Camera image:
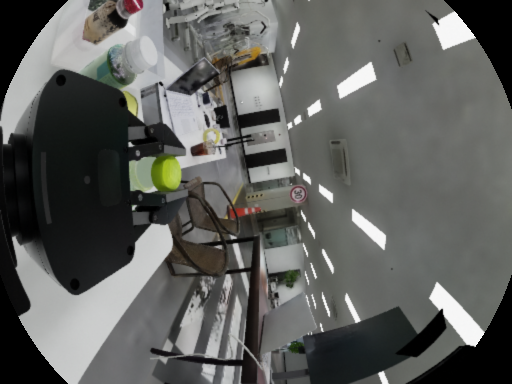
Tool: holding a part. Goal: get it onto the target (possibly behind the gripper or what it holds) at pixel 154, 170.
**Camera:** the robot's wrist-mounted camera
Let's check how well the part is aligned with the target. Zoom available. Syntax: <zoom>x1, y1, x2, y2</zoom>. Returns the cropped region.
<zoom>100, 130, 200, 230</zoom>
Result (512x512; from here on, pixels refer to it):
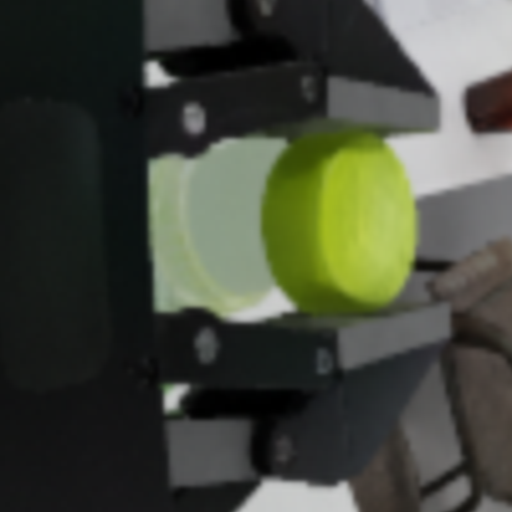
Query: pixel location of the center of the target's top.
(279, 207)
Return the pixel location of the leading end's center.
(319, 225)
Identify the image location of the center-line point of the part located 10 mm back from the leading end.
(365, 220)
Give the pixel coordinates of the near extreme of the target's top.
(235, 218)
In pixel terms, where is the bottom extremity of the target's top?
(297, 284)
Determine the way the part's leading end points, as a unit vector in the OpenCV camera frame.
[-0.99, 0.02, 0.16]
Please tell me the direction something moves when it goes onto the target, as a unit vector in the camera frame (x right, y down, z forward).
[-0.98, 0.17, 0.07]
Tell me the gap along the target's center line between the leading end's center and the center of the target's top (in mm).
4.3
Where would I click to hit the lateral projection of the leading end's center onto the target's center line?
(299, 202)
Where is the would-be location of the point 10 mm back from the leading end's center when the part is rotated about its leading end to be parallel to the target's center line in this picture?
(368, 212)
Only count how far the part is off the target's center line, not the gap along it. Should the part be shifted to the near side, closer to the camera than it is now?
Yes
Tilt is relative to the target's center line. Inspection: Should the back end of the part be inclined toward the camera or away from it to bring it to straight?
The back end should be inclined 7.5° away from the camera.
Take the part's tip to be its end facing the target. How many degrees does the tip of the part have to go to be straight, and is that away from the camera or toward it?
7.5°, toward the camera
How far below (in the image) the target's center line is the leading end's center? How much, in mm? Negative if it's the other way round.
4.5
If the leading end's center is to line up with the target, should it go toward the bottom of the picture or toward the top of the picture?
up
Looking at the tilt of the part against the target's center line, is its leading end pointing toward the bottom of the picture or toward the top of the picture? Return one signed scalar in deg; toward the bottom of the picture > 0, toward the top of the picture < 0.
-6.8
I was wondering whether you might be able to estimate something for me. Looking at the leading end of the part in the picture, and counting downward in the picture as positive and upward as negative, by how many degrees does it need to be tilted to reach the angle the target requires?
+6.8°
